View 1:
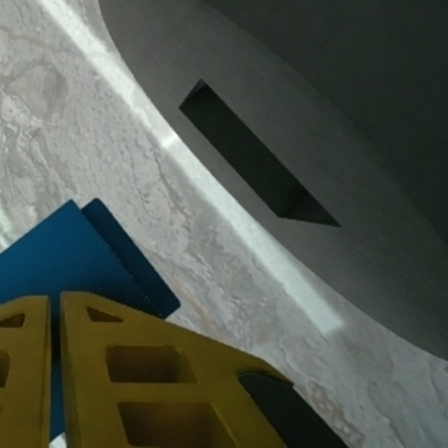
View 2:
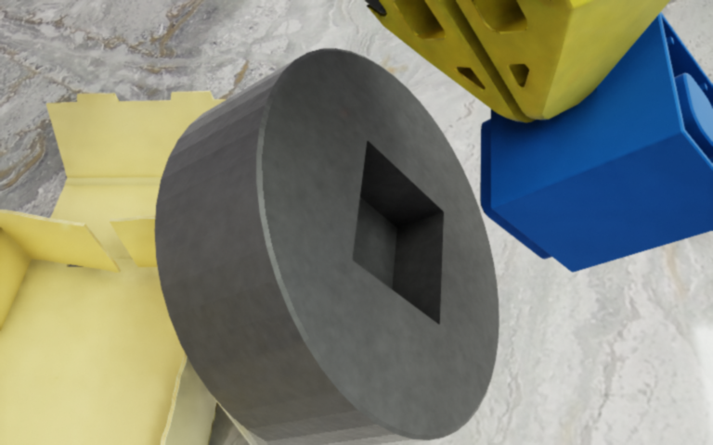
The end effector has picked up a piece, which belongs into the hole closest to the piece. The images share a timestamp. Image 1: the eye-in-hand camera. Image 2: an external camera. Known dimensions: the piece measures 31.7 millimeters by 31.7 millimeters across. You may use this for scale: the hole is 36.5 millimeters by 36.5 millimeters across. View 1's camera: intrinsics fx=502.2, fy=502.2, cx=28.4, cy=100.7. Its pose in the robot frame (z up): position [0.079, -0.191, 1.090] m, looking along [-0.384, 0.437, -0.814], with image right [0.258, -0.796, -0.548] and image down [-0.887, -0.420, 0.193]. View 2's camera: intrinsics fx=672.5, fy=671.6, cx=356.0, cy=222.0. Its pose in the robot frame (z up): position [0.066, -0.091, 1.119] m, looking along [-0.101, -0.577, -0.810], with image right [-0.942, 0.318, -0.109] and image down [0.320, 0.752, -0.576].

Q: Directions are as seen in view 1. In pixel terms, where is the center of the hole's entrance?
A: (244, 155)
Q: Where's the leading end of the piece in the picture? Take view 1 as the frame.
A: (132, 247)
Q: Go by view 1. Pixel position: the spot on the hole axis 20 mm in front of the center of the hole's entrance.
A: (174, 212)
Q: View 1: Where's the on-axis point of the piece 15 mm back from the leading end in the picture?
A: (79, 289)
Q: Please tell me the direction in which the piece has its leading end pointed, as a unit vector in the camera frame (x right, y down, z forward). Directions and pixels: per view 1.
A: [0.80, -0.60, 0.08]
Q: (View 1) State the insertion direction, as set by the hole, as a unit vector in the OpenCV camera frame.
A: [0.77, -0.64, -0.01]
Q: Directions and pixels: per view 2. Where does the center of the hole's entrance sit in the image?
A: (403, 232)
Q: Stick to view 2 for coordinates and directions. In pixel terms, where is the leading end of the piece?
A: (513, 190)
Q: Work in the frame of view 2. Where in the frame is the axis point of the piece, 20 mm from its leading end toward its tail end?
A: (594, 157)
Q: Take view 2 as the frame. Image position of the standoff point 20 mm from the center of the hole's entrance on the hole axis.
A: (470, 209)
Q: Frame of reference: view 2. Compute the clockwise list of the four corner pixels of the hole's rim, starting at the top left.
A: (367, 139), (443, 211), (439, 325), (352, 259)
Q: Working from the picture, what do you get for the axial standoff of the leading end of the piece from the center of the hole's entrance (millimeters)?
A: 32
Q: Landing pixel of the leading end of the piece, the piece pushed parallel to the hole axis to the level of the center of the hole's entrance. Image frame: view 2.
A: (400, 230)
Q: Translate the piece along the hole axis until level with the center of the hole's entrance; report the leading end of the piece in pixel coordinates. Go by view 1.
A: (245, 155)
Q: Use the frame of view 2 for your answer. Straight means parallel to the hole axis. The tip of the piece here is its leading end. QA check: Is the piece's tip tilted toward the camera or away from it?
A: The tip is tilted 5° away from the camera.
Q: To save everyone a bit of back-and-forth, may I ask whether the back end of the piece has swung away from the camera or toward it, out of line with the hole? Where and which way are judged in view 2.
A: Toward
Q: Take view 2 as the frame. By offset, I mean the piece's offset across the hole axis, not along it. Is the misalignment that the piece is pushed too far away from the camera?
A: No
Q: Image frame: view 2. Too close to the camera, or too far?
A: Too close.
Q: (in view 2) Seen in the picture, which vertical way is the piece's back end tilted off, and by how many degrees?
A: Up, 3°
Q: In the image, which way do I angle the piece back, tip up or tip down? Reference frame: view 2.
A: Tip up
